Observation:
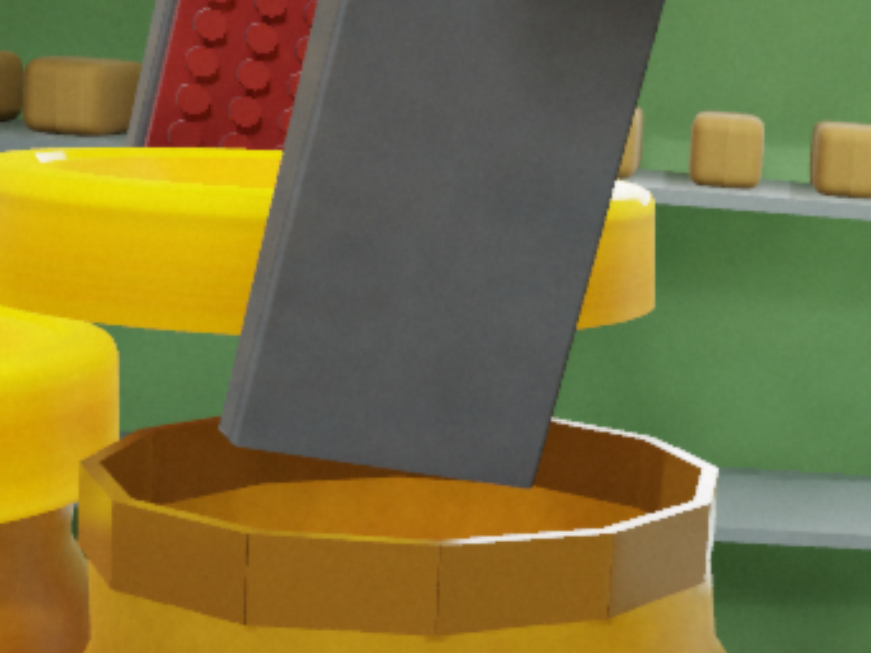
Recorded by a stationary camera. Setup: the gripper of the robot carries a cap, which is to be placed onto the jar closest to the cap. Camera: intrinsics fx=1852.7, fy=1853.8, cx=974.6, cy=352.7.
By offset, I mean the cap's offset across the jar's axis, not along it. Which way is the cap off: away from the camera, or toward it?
away
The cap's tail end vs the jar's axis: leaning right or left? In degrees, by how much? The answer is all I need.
Left, 1°
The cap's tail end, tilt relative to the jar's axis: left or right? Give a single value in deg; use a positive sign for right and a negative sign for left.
-1
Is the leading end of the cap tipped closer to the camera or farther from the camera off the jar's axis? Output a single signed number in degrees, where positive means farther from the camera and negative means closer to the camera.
0
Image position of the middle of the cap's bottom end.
(330, 289)
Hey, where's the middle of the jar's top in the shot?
(417, 464)
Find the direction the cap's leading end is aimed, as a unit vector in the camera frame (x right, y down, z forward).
[-0.07, 0.99, 0.14]
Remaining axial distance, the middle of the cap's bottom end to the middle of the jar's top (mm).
13 mm
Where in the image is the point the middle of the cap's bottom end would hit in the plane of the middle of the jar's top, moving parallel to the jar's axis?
(325, 423)
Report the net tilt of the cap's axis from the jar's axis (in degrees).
1°
